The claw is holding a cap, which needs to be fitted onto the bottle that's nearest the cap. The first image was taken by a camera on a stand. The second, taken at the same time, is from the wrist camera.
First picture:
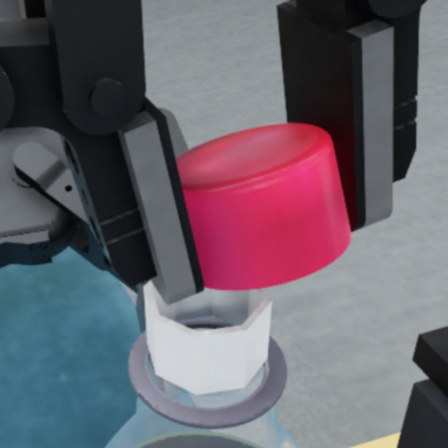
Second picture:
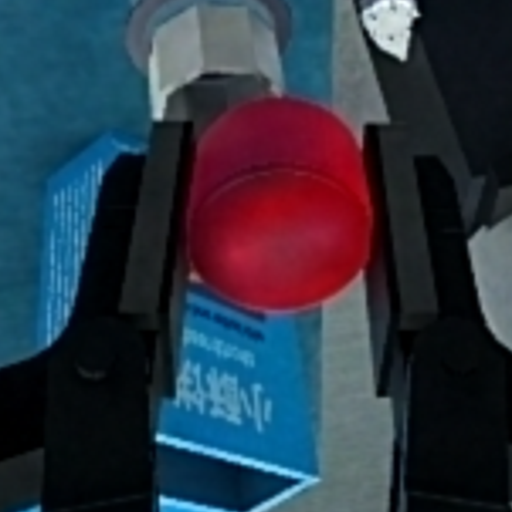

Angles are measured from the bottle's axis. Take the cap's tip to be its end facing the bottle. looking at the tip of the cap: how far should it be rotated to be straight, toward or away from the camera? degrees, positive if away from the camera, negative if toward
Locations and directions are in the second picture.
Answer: -18.7°
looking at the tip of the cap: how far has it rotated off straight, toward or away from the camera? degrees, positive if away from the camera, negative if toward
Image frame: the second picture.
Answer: +18.7°
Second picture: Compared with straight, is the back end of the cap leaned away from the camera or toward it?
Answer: Toward the camera
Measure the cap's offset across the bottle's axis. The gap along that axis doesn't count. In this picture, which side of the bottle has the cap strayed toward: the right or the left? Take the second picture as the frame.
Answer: It has strayed toward the right.
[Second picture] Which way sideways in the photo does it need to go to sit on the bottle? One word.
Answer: left
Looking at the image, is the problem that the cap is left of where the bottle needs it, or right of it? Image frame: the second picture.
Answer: It's right of it.
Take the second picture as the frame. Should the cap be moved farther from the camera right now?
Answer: No
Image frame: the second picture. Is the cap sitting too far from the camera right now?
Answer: Yes
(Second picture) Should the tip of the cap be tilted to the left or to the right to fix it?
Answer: The tip should be tilted to the left.
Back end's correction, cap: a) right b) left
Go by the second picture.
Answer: a
